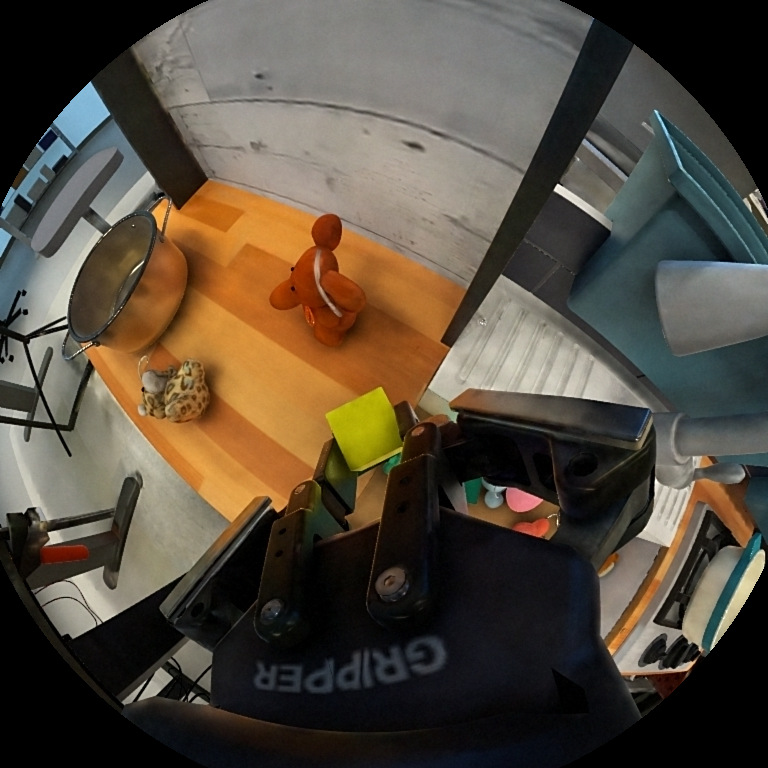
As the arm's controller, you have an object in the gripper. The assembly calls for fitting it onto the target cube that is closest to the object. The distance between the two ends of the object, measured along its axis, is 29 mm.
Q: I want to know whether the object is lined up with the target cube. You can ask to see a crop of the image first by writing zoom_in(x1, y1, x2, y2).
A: zoom_in(270, 350, 440, 520)
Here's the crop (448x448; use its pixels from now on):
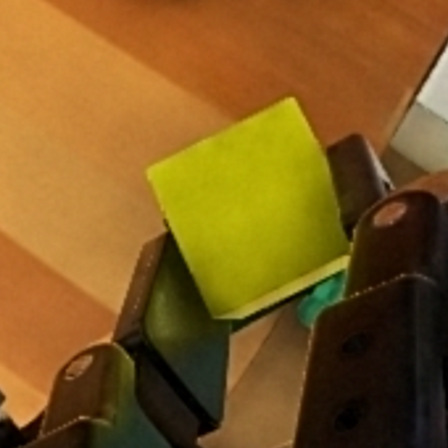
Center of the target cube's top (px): x=252, y=245
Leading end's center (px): x=272, y=226
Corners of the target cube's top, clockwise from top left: x=160, y=219, x=277, y=152, x=346, y=270, x=228, y=337
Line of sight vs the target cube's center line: 5°
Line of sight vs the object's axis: 9°
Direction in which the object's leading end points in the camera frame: [0.08, 0.29, 0.95]
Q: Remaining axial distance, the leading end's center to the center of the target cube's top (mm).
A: Hard to tell from nearly end-on: roughly 0 to 14 mm. A look from the side would help.
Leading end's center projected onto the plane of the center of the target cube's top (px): x=274, y=226
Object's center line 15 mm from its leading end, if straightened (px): x=268, y=226
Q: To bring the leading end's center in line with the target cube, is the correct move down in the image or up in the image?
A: Down
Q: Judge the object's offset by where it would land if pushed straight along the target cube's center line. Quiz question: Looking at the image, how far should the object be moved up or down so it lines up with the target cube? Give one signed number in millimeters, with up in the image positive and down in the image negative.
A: -4.2 mm
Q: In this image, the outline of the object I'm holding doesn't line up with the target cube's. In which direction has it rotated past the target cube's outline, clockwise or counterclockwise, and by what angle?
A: Clockwise, 4°.
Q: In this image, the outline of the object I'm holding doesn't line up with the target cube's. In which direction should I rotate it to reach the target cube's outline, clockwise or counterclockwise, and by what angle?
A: Counterclockwise, 4°.
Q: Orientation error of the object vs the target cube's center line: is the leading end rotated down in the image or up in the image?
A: Down
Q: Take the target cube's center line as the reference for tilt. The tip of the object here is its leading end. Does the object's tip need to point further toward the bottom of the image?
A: No
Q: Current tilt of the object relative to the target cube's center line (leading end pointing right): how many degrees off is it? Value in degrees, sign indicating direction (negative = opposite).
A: 4
